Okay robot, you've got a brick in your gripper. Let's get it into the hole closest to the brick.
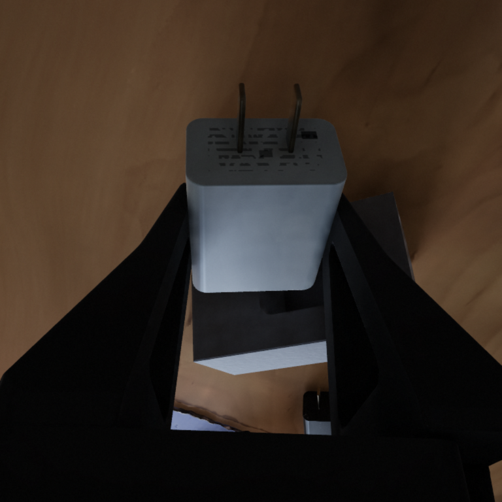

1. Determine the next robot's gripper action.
Tilt the brick's tail end 25 degrees to the left and 15 degrees toward the bottom of the picture, pivoting on its leading end. Roll it 2 degrees clockwise, as seen from its tail end. Shift the brick 11.8 mm to the right and 2.3 mm toward the top of the picture. Then slide it straight in.

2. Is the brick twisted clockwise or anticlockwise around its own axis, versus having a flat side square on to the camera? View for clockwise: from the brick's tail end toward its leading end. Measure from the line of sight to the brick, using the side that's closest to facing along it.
Anticlockwise

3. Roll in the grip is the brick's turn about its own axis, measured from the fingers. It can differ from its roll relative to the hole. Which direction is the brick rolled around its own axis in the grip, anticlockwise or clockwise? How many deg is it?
Anticlockwise, 5 degrees

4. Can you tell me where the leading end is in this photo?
(252, 260)

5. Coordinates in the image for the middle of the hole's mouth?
(308, 274)

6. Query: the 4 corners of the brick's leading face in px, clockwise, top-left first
(192, 232), (305, 230), (316, 290), (192, 294)

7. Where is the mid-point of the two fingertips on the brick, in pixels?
(260, 200)

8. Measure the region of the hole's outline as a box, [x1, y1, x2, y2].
[255, 230, 368, 316]

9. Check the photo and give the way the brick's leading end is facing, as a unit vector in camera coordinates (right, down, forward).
[-0.06, 0.60, 0.80]

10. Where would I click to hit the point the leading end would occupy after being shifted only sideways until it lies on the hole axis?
(286, 249)

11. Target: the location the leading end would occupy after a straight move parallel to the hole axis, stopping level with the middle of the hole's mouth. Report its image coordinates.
(278, 283)
